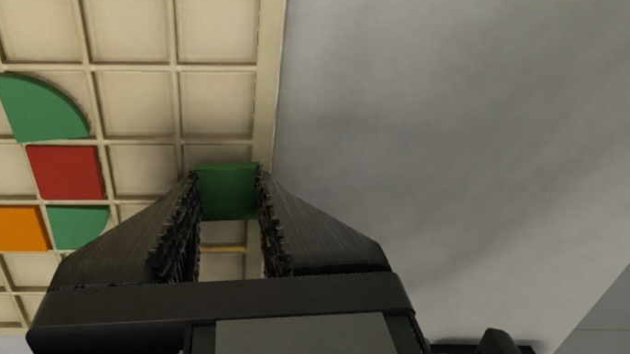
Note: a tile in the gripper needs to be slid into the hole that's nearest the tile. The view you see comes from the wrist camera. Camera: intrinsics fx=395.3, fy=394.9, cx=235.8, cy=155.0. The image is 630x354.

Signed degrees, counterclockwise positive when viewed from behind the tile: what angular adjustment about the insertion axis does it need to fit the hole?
-2
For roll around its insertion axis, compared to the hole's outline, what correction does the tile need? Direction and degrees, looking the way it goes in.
Clockwise 2°
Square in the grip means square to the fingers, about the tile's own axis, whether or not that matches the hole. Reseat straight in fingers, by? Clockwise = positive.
-2°
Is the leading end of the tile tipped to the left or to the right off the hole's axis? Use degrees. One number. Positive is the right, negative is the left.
-1
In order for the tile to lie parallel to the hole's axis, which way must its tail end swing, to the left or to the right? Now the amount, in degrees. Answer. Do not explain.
left, 1 deg
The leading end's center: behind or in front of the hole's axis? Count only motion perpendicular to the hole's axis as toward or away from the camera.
behind
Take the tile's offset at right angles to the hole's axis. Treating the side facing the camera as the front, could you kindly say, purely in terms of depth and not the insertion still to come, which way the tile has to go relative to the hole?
Toward the front
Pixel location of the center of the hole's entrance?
[217, 174]
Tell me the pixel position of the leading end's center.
[228, 189]
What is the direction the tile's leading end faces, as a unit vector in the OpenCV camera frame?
[-0.02, -0.53, 0.85]
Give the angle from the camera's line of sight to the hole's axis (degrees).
36 deg
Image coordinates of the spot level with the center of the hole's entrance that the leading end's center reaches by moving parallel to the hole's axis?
[228, 184]
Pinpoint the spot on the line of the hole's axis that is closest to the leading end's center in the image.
[216, 179]
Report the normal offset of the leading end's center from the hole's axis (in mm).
6.7 mm
